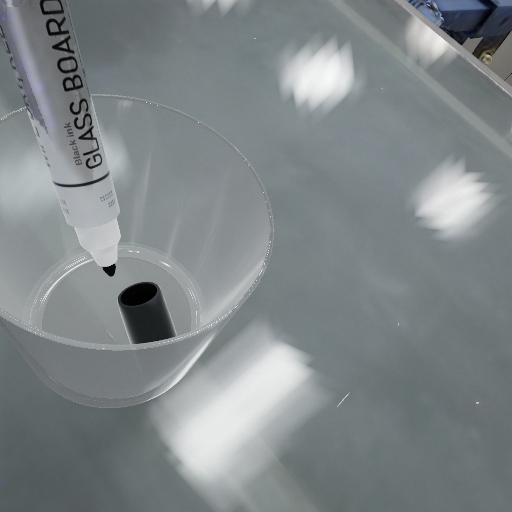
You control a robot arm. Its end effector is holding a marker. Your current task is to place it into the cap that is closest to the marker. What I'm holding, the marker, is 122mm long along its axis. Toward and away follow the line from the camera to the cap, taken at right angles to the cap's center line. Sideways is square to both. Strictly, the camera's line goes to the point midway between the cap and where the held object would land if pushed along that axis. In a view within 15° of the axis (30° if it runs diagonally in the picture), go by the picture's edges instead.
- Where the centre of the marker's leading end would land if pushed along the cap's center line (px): (121, 301)
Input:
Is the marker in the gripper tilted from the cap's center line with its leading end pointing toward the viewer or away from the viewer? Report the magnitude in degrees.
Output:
Away, 6°
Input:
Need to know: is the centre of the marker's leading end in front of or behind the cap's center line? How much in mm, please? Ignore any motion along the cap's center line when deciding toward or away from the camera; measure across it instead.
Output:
In front, 0.7 mm
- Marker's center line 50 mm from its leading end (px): (68, 130)
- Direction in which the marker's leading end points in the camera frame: [0.01, 0.81, 0.59]
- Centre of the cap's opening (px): (138, 294)
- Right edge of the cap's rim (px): (156, 287)
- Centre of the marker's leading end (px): (111, 275)
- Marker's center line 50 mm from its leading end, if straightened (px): (56, 127)
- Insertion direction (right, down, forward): [0.10, 0.84, 0.53]
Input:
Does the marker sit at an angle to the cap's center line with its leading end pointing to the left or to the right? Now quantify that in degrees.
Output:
Left, 3°
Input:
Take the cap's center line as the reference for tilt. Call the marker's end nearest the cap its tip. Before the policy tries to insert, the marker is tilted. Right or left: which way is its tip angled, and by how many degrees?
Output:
Left, 3 degrees
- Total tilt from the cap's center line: 7°
